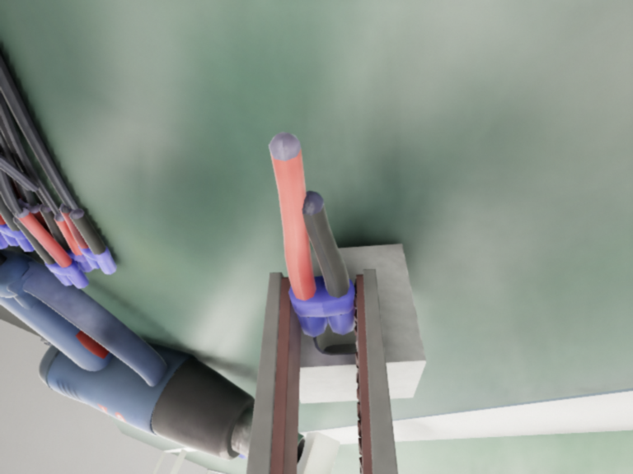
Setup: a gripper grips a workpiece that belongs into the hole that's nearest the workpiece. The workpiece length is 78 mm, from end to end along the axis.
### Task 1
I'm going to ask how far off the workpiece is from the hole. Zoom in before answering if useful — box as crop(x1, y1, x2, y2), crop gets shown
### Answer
crop(230, 160, 470, 400)
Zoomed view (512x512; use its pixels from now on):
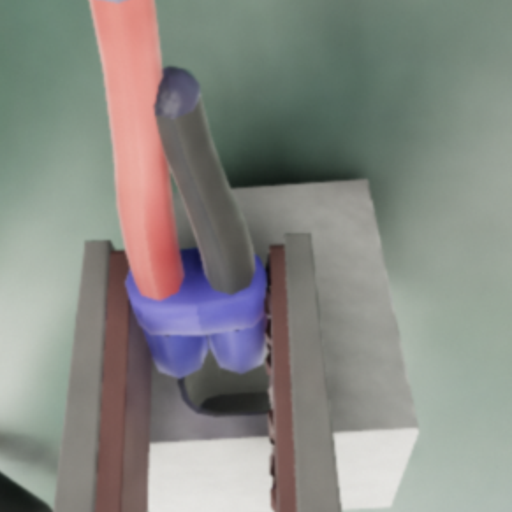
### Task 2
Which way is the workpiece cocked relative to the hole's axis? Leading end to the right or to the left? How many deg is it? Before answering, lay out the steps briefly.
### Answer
Leading end at (209, 350)
50 mm back along its center line: (171, 160)
If it were straight, that would be at (182, 141)
The difference has a component of 12.5 px to the left
At about 9.56 px/mm, that's 12.5 / 9.56 = 1.3 mm
Its tail end leans asin(1.3 / 50) = 1° that way, so its leading end points to the right
=> 1 degree right
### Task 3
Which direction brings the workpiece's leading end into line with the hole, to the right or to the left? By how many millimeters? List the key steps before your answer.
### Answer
Leading end at (209, 350), hole at (249, 377)
Gap along the axis ≈ 1.3 mm
Pushed straight in, it lands at (210, 353)
Its miss has a component of 37.0 px to the left
Scale that way ≈ 6.61 px/mm
Offset = 37.0 / 6.61 = 5.6 mm
=> 5.6 mm right
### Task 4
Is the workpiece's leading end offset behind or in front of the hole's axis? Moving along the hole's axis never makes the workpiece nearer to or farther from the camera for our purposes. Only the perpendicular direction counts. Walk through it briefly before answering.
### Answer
Leading end at (209, 350), hole at (249, 377)
Gap along the axis ≈ 1.3 mm
Pushed straight in, it lands at (210, 353)
Its miss has a component of 27.1 px away from the viewer
Scale that way ≈ 6.16 px/mm
Offset = 27.1 / 6.16 = 4.4 mm
=> behind
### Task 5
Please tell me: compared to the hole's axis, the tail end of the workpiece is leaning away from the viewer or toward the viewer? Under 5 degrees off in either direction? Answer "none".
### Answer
none
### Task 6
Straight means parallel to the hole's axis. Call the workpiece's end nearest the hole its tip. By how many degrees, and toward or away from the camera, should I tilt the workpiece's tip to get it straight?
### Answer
3 degrees, toward the camera.
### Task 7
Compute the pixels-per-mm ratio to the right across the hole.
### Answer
6.7
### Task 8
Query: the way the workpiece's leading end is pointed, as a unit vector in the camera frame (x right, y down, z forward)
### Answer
[0.10, 0.57, 0.81]
